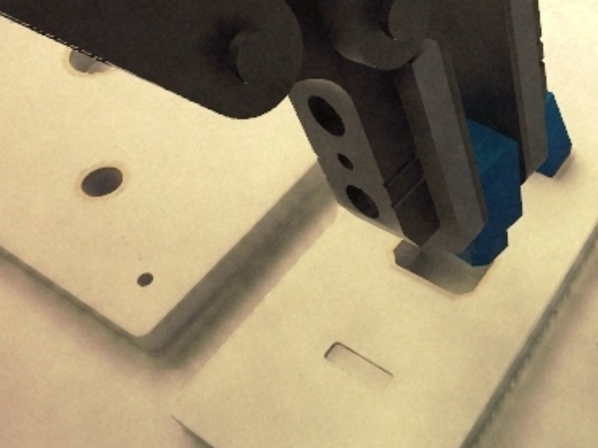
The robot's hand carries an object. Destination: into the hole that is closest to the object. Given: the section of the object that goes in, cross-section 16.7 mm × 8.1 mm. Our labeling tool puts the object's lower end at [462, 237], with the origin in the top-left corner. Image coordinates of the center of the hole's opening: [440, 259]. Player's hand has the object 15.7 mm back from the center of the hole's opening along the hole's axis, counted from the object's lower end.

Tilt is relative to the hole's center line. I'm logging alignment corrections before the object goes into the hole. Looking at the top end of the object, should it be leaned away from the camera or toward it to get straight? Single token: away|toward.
toward

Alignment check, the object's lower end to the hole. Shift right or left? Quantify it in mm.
Left, 5 mm

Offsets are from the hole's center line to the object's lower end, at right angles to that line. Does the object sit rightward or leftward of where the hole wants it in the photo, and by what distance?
Rightward, 5 mm

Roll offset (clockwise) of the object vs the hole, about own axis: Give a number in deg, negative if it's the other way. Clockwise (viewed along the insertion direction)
11

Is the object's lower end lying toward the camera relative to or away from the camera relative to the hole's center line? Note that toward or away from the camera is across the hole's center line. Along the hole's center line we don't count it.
Toward

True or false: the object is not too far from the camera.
True

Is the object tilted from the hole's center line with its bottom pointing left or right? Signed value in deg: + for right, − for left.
4

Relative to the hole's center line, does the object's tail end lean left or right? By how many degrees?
Left, 4°
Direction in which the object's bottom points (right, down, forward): [0.10, 0.67, 0.73]
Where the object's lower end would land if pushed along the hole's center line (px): [465, 280]
